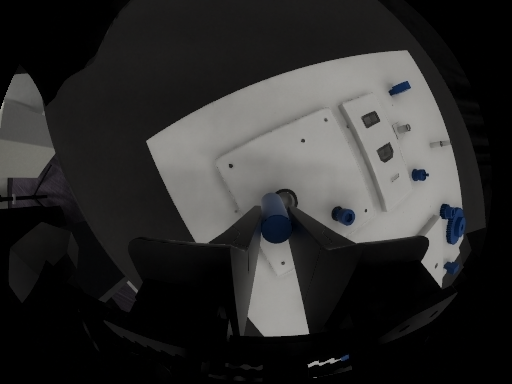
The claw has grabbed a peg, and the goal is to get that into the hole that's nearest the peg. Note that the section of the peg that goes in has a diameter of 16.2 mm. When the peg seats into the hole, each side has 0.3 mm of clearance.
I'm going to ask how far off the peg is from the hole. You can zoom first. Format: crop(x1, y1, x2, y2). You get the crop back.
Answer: crop(230, 170, 330, 270)
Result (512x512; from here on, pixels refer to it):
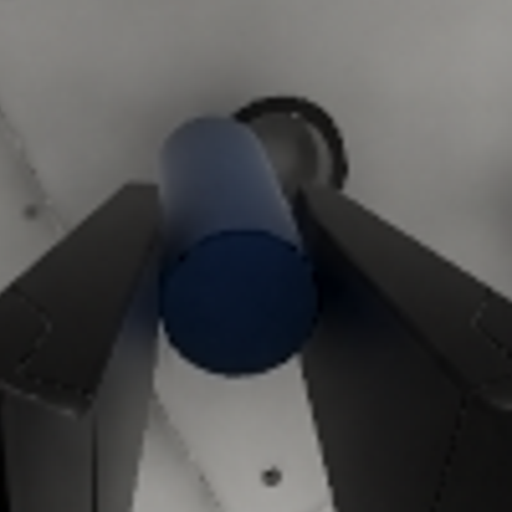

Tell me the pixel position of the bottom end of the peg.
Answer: [211, 167]

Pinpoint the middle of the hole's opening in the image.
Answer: [279, 168]

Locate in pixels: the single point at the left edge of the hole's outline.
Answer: [223, 169]

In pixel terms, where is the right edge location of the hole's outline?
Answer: [332, 167]

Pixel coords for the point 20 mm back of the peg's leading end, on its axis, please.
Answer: [220, 210]

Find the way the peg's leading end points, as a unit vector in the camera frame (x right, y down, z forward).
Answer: [0.02, -0.21, 0.98]

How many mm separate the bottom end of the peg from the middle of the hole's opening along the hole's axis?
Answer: Hard to tell when looking along the axis: about 0 to 7 mm. A side view would help.

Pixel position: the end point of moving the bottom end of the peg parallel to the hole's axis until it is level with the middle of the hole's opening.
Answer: [208, 165]

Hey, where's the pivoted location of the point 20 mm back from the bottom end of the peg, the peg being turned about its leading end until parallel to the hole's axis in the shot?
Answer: [237, 183]

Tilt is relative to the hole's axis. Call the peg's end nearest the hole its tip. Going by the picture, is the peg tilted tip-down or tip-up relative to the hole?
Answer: tip-up

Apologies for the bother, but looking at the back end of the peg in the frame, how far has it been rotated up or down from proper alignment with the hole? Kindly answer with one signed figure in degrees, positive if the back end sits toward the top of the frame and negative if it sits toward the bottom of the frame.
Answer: -10°

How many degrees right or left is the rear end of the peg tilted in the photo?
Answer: 6° left.

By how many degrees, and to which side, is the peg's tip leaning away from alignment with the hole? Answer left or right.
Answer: 6 degrees, right
